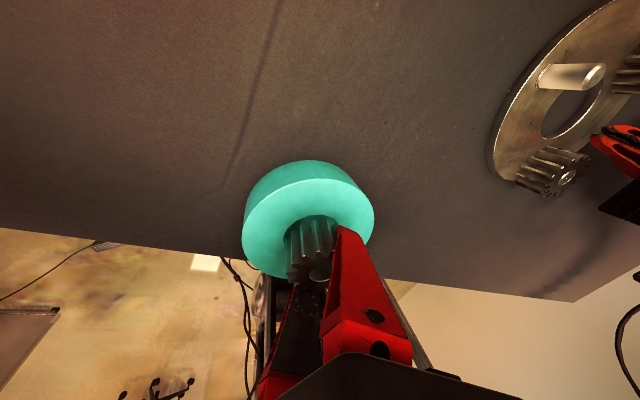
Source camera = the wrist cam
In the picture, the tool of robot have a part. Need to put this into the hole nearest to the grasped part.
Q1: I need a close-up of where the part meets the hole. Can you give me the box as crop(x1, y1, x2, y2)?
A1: crop(250, 150, 380, 280)
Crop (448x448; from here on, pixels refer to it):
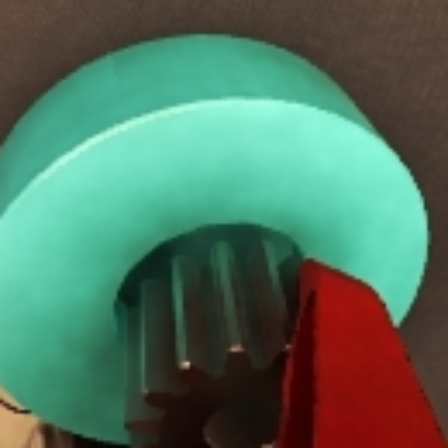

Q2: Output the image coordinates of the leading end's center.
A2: (232, 316)

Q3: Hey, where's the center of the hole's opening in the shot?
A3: (217, 304)

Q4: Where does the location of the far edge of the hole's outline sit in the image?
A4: (237, 367)

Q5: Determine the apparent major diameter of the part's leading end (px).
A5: 207

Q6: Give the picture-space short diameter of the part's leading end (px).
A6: 141

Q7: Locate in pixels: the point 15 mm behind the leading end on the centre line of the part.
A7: (241, 377)

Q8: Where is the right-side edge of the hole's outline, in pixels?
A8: (315, 273)

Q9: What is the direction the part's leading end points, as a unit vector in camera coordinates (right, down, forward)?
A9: [-0.13, -0.58, 0.81]

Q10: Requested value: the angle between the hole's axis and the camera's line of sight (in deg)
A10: 47

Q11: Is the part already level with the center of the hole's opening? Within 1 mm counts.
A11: No

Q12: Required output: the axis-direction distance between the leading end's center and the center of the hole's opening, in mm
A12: 6.4

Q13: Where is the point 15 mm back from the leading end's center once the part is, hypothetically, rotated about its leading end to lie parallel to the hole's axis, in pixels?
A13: (250, 375)

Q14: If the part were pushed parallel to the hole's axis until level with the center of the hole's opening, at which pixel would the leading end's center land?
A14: (225, 294)

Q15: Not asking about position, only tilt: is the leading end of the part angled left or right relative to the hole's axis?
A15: Right

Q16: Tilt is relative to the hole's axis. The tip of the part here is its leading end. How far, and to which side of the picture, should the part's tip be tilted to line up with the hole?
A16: 7° to the left

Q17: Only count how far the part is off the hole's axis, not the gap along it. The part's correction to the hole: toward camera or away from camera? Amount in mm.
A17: Away from camera, 2.1 mm.
